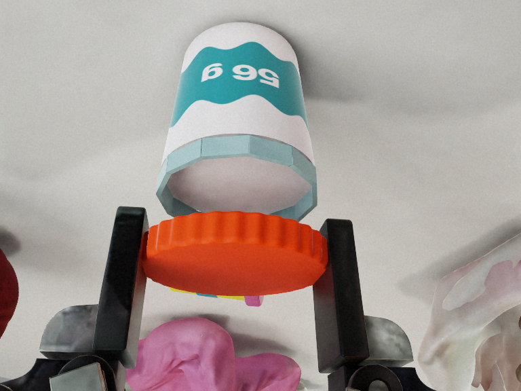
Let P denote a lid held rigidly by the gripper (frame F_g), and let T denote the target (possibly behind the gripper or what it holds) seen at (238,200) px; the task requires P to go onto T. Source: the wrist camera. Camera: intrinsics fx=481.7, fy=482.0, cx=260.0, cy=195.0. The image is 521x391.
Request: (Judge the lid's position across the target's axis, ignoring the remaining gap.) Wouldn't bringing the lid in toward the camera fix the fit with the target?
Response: Yes
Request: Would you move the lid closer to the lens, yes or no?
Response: Yes
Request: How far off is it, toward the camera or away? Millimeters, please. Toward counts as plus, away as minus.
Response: -5.3 mm
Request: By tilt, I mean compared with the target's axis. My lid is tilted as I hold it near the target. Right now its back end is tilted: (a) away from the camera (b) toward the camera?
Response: a
